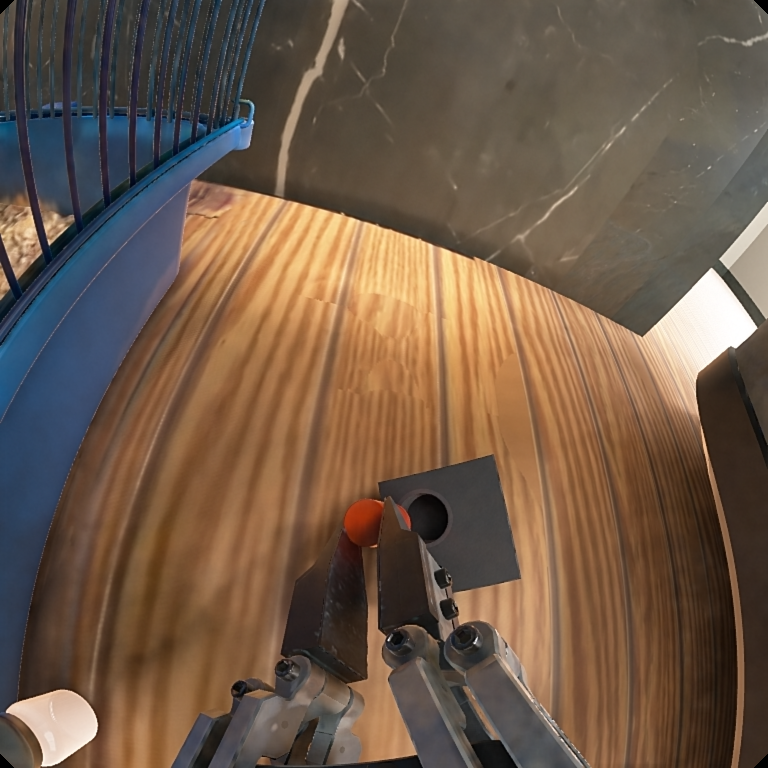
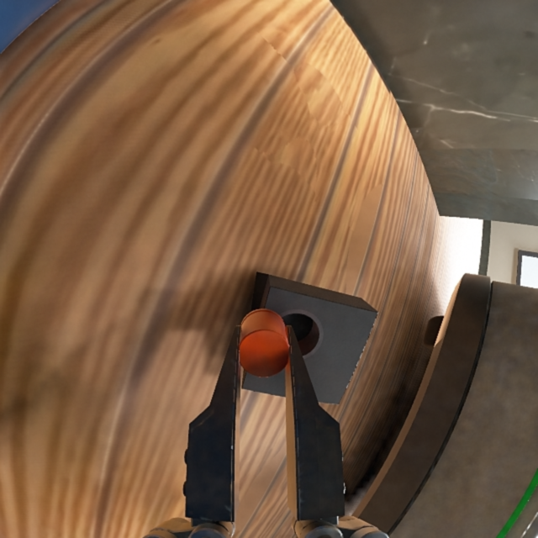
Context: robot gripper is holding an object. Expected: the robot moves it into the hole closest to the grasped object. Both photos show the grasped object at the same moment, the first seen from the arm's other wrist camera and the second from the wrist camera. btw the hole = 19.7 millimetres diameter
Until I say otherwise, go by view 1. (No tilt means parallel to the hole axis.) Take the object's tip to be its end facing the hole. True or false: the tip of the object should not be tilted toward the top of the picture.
False
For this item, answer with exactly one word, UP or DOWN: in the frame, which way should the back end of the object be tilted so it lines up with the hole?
DOWN
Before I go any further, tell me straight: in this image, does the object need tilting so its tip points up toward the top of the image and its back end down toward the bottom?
Yes
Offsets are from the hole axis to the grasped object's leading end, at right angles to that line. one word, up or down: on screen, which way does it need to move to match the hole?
up
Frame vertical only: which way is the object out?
Toward the bottom
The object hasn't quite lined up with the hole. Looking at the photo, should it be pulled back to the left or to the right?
It should be pulled back to the right.
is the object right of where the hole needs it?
no
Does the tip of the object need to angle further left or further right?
Further left
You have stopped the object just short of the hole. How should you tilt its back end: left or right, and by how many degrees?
Right, 1.6°
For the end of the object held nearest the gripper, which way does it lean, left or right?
left
